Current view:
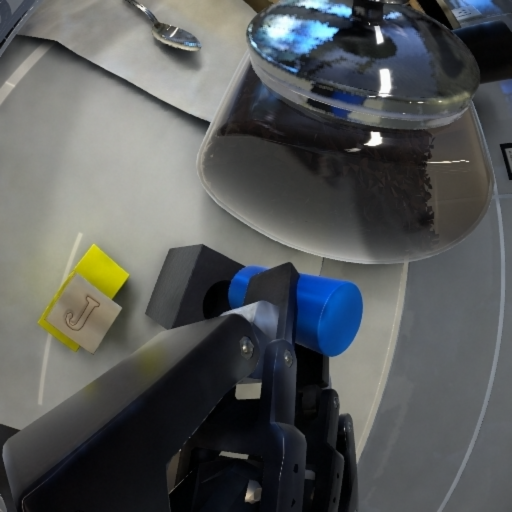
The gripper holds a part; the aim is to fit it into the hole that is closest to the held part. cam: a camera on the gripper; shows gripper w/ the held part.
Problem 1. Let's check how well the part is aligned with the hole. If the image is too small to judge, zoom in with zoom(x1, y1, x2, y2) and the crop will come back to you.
zoom(170, 140, 390, 360)
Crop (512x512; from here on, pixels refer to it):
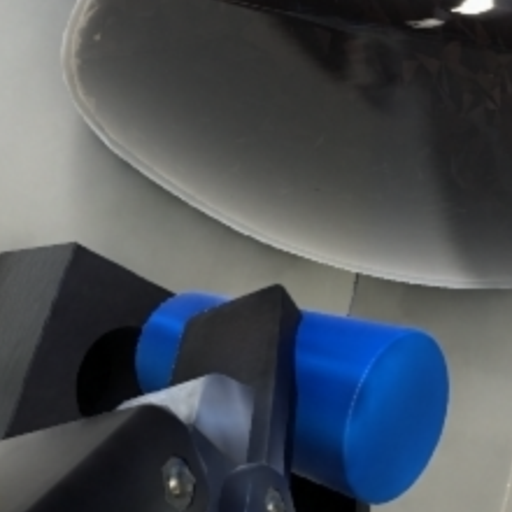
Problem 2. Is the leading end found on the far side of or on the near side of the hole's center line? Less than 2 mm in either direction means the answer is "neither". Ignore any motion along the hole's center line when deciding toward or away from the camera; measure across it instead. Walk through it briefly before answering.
Leading end at [188, 354], hole at [129, 385]
Gap along the axis ≈ 21.2 mm
Pushed straight in, it lands at [138, 346]
Its miss has a component of 2.2 px to the far side
Scale that way ≈ 3.23 px/mm
Offset = 2.2 / 3.23 = 0.7 mm
Answer: neither
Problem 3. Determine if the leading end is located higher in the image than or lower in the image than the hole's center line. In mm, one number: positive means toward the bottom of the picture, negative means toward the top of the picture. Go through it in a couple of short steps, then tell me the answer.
Leading end at [188, 354], hole at [129, 385]
Gap along the axis ≈ 21.2 mm
Pushed straight in, it lands at [138, 346]
Its miss has a component of 39.9 px toward the top of the picture
Scale that way ≈ 3.85 px/mm
Offset = 39.9 / 3.85 = 10.4 mm
Answer: -10.4
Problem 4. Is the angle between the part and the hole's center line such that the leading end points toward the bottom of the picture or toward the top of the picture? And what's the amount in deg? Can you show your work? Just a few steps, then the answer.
Leading end at [188, 354]
50 mm back along its center line: [358, 406]
If it were straight, that would be at [367, 377]
The difference has a component of 30.4 px toward the bottom of the picture
At about 5.85 px/mm, that's 30.4 / 5.85 = 5.2 mm
Its back end leans asin(5.2 / 50) = 6° that way, so its leading end points toward the top of the picture
Answer: Up, 6 degrees
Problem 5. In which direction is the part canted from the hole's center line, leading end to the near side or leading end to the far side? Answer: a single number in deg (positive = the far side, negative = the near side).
1
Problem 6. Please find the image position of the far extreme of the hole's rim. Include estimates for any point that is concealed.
[175, 393]
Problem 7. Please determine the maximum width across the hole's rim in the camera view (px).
118 px
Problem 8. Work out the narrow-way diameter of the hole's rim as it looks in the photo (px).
99 px
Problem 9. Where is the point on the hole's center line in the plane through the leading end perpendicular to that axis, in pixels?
[178, 397]
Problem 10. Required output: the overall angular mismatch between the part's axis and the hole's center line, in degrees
6 degrees
